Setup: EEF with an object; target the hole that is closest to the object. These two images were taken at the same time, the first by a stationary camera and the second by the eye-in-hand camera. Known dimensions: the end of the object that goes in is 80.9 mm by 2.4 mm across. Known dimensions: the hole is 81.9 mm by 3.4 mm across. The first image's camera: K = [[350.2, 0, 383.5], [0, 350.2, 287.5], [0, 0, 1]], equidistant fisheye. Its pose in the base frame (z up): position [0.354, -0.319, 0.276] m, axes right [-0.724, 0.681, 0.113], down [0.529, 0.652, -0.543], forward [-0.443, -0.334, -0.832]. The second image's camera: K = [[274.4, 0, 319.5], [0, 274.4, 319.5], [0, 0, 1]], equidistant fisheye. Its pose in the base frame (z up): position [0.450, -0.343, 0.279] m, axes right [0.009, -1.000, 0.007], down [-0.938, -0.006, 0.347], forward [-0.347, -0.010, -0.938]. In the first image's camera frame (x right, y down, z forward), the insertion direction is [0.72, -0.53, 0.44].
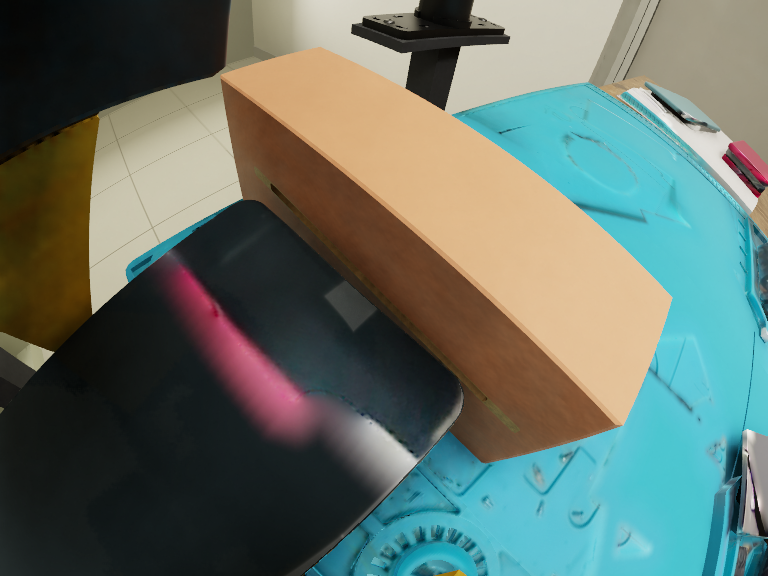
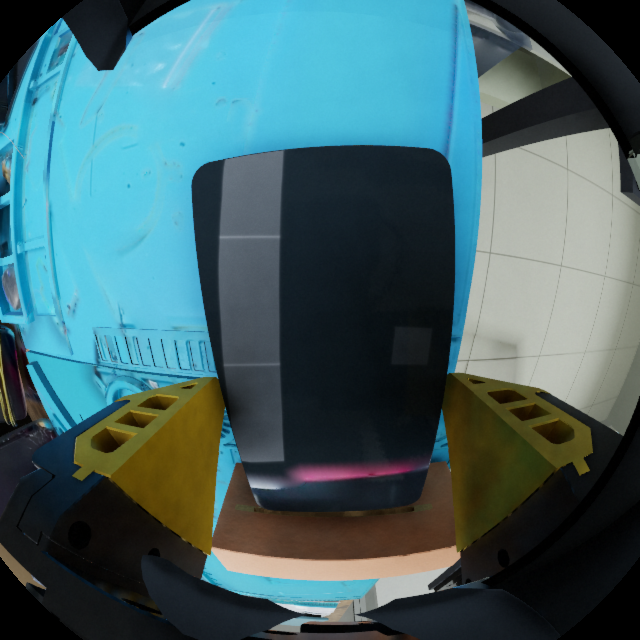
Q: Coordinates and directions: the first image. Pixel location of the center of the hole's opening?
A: (360, 275)
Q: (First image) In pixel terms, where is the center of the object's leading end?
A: (346, 279)
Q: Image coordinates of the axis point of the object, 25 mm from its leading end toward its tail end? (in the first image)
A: (265, 347)
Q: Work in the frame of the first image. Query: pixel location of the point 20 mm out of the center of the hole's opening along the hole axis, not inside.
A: (292, 322)
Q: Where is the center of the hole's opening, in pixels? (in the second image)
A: (335, 514)
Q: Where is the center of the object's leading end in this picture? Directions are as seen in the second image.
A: (338, 510)
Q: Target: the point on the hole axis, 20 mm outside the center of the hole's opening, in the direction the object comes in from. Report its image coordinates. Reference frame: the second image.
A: (337, 493)
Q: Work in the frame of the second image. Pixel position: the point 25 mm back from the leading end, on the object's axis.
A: (337, 480)
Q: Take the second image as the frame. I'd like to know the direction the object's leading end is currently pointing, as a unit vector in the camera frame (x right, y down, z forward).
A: [0.06, 0.96, 0.28]
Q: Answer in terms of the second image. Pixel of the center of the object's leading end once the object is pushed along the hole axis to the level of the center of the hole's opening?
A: (338, 513)
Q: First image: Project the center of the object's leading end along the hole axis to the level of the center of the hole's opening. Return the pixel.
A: (356, 272)
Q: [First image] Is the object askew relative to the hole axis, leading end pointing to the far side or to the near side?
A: near side
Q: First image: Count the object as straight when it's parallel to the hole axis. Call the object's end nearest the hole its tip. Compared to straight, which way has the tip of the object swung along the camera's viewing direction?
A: Toward the camera
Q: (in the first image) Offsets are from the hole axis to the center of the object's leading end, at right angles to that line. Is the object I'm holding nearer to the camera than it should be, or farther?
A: It's farther than it should be.
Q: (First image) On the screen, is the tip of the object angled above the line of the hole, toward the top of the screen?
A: Yes
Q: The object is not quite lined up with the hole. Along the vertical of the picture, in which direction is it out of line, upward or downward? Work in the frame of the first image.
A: Upward
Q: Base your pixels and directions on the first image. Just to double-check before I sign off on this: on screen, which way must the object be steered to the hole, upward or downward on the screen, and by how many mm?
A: Downward, 1 mm
